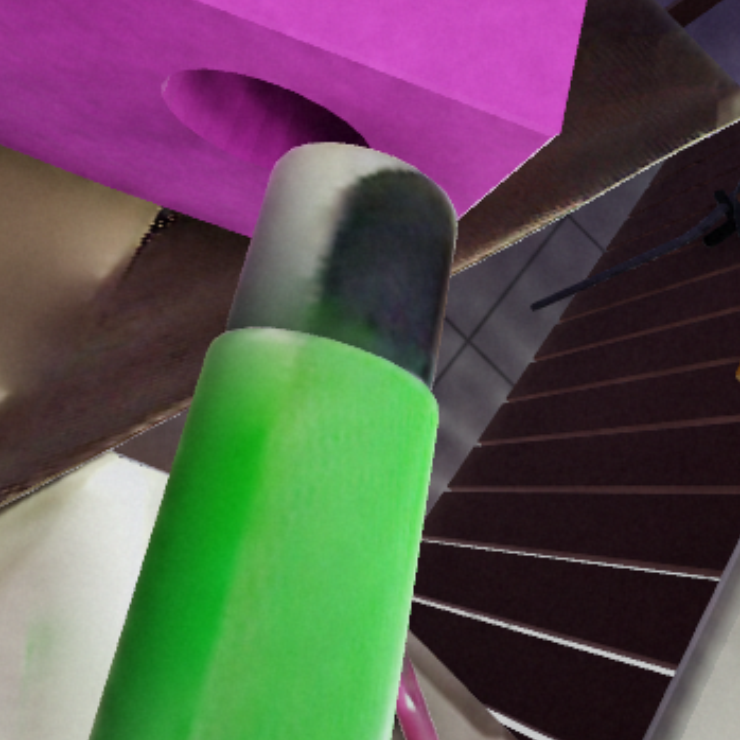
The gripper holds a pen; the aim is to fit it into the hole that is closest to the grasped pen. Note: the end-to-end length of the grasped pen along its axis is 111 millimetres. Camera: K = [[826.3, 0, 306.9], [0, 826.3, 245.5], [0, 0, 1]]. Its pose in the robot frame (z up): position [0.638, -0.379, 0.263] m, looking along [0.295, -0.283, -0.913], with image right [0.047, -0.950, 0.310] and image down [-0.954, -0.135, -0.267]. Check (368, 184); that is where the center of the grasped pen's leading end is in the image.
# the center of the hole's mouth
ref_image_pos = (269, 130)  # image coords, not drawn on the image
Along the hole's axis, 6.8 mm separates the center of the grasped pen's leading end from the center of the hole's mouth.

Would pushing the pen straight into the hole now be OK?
No. Tilt the pen's rear end 2 degrees to the left and 9 degrees away from the viewer, pivoting on its leading end. Shift the pen 12 mm to the left and 9 mm away from the viewer. Then push it straight in.

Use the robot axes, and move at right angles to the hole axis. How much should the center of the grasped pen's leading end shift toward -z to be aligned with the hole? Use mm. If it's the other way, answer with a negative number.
11

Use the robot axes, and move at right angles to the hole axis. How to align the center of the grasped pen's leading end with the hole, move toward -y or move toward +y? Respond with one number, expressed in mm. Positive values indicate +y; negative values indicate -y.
9

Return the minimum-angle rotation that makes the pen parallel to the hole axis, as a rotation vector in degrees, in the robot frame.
[-2, -9, 0]

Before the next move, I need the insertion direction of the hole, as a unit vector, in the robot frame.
[0.97, -0.24, 0.00]

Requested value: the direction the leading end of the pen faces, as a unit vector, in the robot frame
[0.96, -0.23, -0.15]
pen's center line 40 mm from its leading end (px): (270, 621)
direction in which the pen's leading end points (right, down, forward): [0.22, -0.84, 0.49]
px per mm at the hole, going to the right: 9.1
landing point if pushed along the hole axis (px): (385, 125)
